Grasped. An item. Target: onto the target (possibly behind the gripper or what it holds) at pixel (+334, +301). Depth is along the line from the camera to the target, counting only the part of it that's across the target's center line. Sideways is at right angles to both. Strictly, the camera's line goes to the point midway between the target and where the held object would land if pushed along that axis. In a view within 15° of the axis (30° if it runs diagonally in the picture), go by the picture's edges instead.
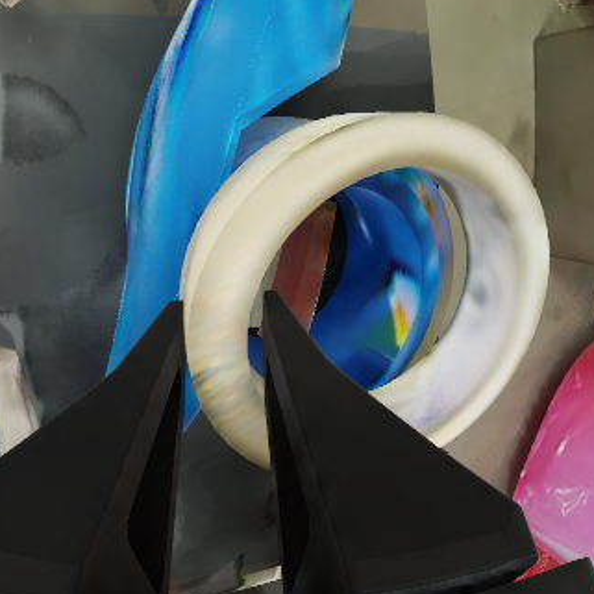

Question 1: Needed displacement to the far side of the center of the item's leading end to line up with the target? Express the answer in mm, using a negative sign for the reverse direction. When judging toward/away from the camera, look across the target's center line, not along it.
5.6

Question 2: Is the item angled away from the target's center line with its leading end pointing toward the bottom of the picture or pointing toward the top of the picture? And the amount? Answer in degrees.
4° up

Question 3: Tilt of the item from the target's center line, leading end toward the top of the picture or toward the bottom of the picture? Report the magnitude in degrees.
4° up
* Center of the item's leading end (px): (360, 287)
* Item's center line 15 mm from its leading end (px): (388, 305)
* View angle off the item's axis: 34°
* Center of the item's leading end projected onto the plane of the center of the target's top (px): (333, 273)
